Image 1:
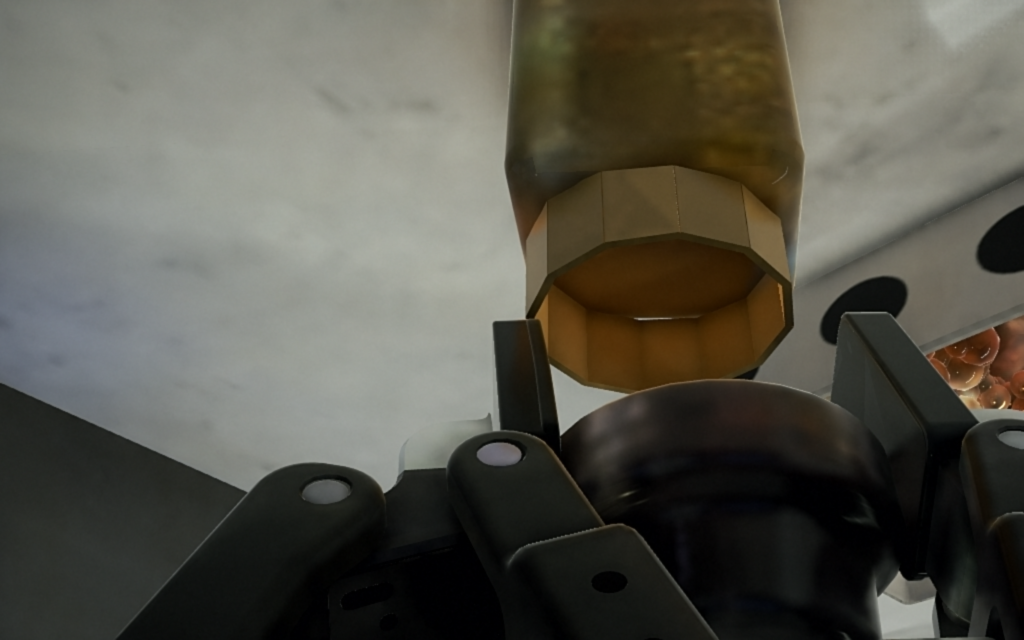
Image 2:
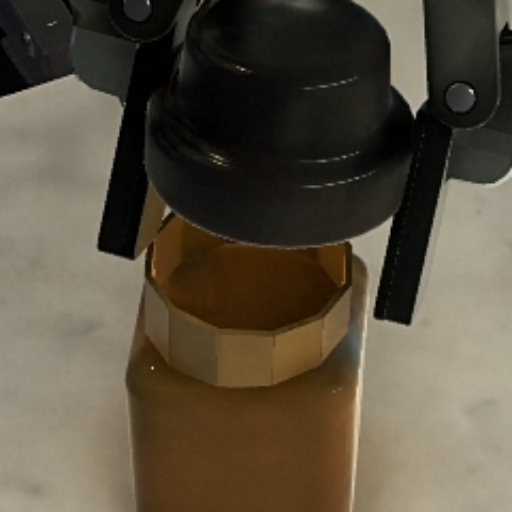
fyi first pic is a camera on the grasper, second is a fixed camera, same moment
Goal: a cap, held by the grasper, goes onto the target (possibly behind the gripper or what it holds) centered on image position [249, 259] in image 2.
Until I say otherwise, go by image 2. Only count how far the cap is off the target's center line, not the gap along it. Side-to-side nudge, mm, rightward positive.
-4 mm
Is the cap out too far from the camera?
No
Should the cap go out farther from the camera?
Yes
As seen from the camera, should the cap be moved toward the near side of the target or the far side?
far
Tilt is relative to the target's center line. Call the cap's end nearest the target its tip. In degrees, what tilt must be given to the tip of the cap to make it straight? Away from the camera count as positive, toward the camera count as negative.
+7°
